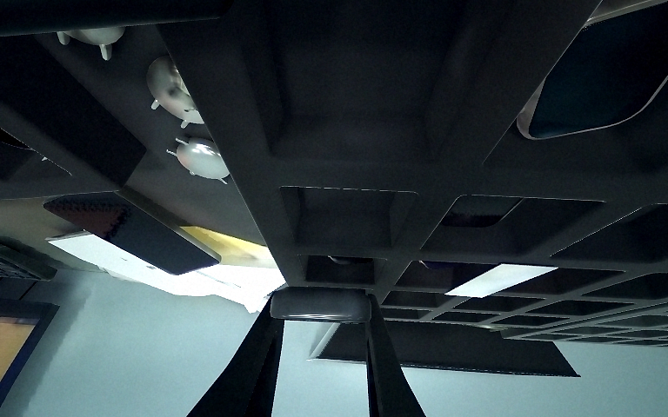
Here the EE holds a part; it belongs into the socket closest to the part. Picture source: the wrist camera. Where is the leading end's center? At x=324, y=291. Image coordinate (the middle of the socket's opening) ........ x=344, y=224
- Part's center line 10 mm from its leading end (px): x=323, y=316
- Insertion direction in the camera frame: [0.05, -0.84, 0.54]
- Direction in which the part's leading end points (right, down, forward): [0.04, -0.92, 0.39]

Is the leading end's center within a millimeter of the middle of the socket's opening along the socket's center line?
No
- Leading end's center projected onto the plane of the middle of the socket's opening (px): x=329, y=219
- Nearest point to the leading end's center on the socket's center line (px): x=342, y=295

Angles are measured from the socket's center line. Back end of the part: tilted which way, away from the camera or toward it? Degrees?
Away from the camera, 10.3°

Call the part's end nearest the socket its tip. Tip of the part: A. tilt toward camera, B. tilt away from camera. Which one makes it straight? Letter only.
B

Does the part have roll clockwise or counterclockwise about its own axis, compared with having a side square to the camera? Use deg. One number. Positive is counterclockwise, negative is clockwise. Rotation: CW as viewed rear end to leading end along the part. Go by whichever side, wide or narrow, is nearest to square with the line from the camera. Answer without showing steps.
+4.6

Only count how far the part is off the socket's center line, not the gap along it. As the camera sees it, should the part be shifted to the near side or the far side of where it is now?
the far side

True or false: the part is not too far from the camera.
True
